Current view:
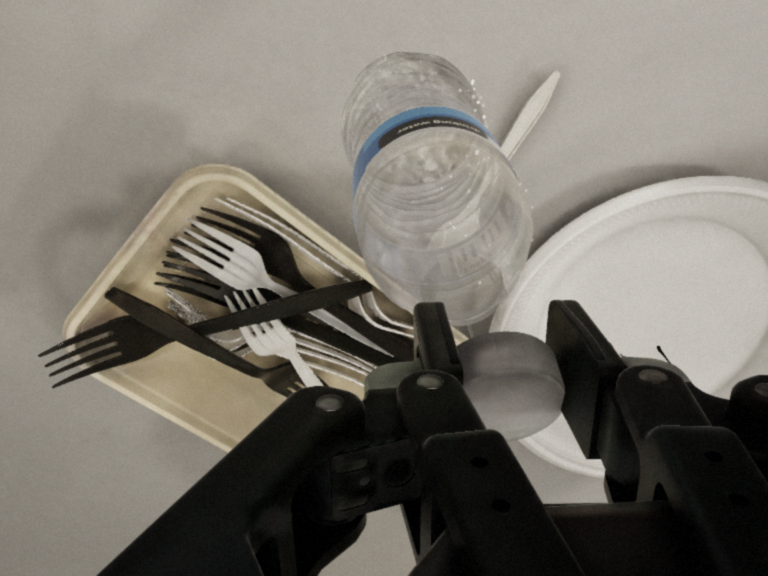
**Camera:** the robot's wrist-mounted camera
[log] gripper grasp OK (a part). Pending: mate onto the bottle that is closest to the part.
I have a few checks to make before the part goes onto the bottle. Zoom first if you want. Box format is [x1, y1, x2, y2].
[330, 210, 570, 450]
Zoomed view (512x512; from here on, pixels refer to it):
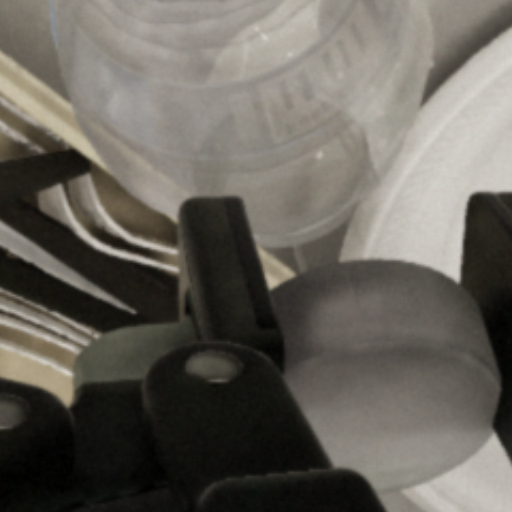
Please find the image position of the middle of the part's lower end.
(352, 340)
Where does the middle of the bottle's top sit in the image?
(292, 206)
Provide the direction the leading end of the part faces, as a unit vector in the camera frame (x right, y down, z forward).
[-0.06, -0.70, 0.71]
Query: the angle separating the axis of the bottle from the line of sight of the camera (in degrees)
34
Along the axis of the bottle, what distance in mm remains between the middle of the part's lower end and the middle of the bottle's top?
32.8 mm
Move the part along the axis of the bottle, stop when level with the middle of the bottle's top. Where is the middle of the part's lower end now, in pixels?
(303, 192)
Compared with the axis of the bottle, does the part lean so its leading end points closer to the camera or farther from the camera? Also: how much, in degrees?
13° closer
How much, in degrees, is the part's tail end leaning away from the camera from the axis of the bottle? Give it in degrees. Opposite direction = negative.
13
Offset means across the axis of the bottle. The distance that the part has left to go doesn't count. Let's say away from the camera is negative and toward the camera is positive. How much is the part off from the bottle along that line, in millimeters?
+1.6 mm
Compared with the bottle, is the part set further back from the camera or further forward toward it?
Further forward
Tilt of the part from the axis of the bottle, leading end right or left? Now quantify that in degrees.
4° right
